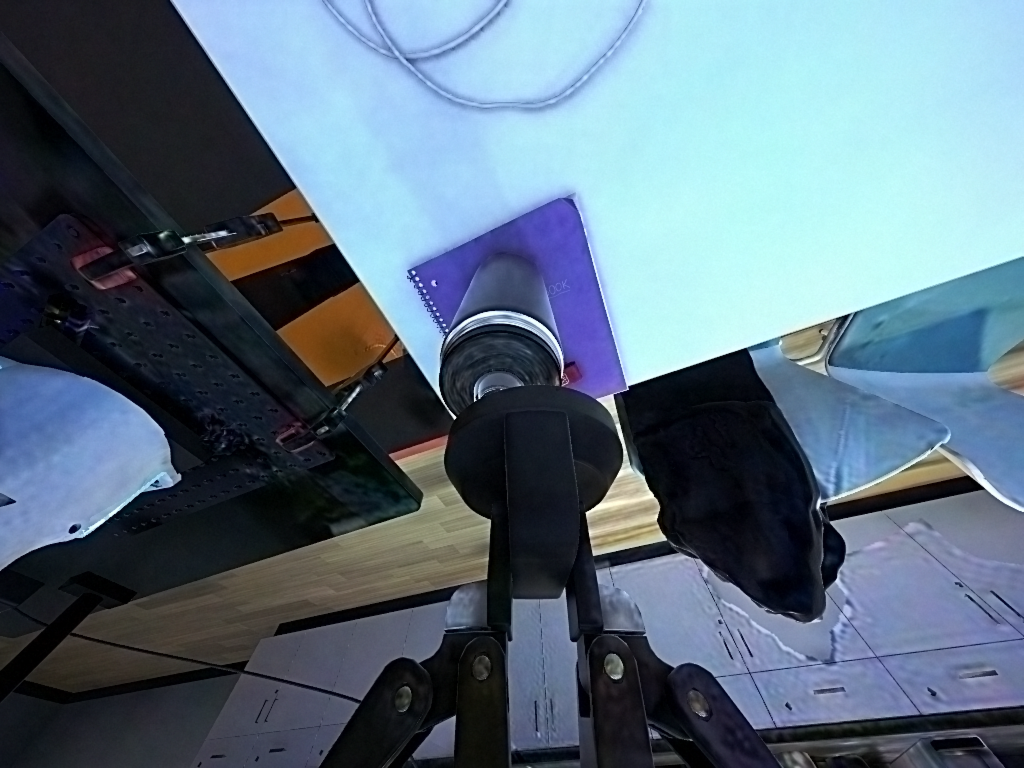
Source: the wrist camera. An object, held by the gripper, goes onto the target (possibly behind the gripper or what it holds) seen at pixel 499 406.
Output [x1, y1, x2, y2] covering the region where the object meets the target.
[380, 230, 740, 590]
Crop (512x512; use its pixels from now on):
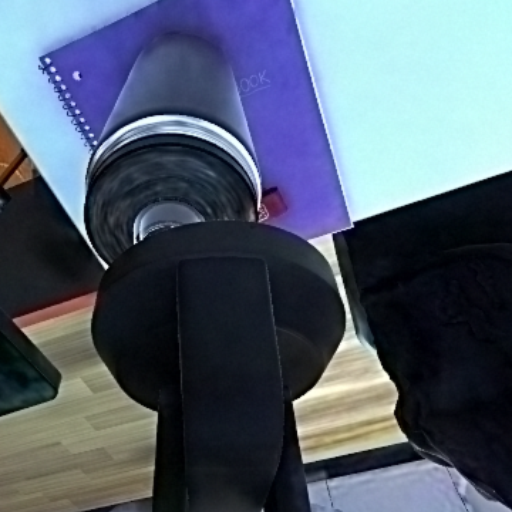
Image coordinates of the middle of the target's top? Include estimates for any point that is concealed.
(169, 251)
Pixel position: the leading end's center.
(215, 305)
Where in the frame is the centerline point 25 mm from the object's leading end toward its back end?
(220, 377)
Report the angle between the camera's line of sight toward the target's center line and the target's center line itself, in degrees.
37
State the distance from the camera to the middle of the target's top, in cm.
17.5 cm
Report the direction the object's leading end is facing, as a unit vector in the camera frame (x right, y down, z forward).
[-0.01, -0.67, 0.74]
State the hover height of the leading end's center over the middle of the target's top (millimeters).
33.9
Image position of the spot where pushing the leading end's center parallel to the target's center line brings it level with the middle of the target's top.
(212, 244)
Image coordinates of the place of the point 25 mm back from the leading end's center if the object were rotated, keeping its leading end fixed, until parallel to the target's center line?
(219, 369)
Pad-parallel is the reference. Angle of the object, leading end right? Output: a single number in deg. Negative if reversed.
-1
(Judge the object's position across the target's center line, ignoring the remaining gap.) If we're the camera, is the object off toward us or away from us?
toward us
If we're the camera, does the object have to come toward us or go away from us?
away from us
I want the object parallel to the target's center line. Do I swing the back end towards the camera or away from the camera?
Towards
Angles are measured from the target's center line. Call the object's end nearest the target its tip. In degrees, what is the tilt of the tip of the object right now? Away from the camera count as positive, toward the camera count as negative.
-10°
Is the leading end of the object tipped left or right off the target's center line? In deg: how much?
1° left
